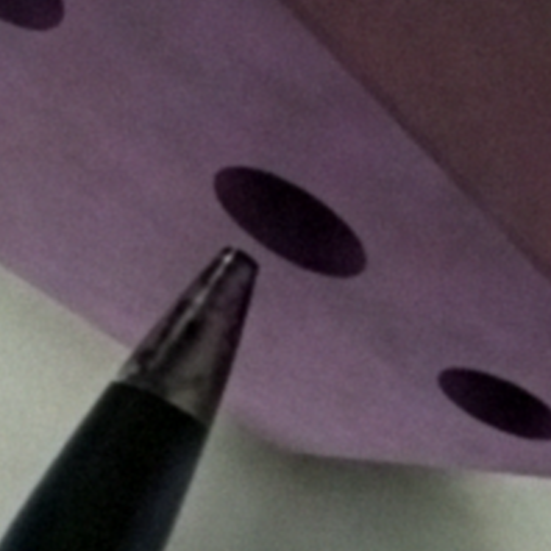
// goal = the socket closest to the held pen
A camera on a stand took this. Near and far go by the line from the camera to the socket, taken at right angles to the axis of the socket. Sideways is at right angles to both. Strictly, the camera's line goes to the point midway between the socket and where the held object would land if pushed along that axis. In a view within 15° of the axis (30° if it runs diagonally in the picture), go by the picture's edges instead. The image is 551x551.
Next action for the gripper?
Move the held pen 2 mm right and 4 mm toward the camera. Then push it straight in.
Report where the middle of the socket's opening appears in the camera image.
(290, 225)
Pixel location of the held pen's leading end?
(241, 258)
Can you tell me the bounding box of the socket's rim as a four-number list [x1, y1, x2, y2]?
[213, 166, 366, 277]
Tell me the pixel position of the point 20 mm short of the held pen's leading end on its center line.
(126, 472)
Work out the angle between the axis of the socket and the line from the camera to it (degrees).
66.1°
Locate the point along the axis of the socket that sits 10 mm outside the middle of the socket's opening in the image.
(232, 331)
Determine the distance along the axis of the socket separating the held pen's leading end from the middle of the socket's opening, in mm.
3 mm
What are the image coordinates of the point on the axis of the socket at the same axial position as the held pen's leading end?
(273, 255)
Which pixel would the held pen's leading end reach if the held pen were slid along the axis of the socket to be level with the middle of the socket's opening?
(257, 229)
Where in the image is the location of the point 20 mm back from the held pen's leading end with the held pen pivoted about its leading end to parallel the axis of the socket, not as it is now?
(121, 470)
